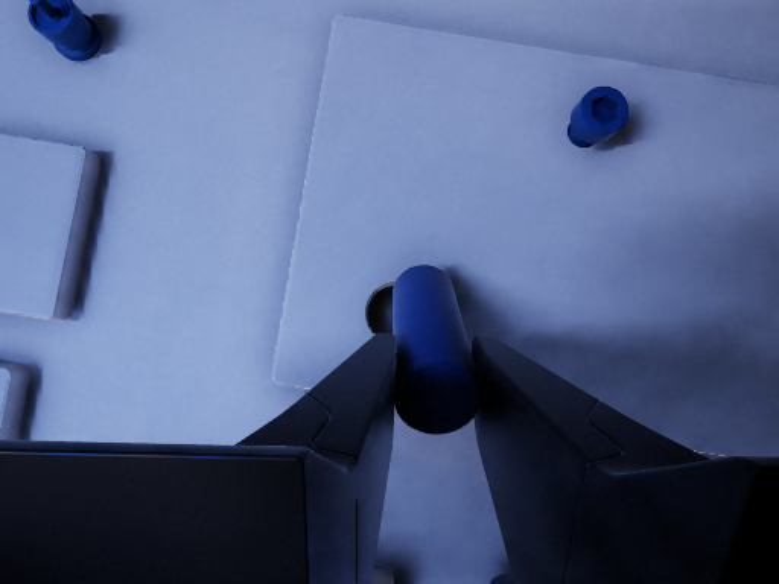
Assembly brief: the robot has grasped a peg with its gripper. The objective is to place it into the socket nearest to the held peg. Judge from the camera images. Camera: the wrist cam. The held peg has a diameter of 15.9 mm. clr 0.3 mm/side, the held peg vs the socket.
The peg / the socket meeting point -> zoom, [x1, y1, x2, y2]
[220, 130, 610, 520]
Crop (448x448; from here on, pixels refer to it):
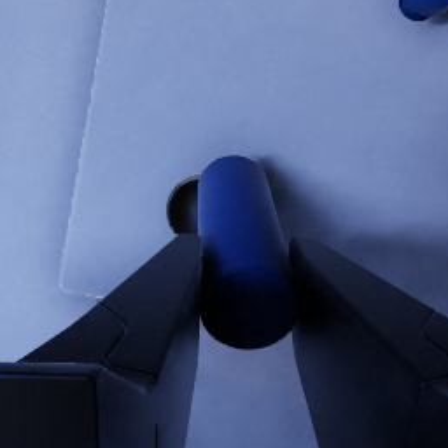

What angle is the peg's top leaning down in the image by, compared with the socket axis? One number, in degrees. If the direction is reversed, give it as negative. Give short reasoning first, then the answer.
Lower end at (232, 187)
30 mm back along its center line: (241, 251)
If it were straight, that would be at (244, 176)
The difference has a component of 74.3 px down in the image
At about 5.45 px/mm, that's 74.3 / 5.45 = 13.6 mm
Its top leans asin(13.6 / 30) = 27° that way, so its lower end points up in the image
Answer: +27

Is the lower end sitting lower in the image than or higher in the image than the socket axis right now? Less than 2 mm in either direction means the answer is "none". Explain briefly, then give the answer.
Lower end at (232, 187), socket at (202, 210)
Gap along the axis ≈ 6.3 mm
Pushed straight in, it lands at (230, 188)
Its miss has a component of 21.5 px up in the image
Scale that way ≈ 4.18 px/mm
Offset = 21.5 / 4.18 = 5.1 mm
Answer: Higher
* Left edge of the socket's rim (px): (166, 210)
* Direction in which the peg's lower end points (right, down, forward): [0.00, -0.40, 0.92]
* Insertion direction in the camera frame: [-0.01, 0.06, 1.00]
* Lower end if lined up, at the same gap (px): (202, 209)
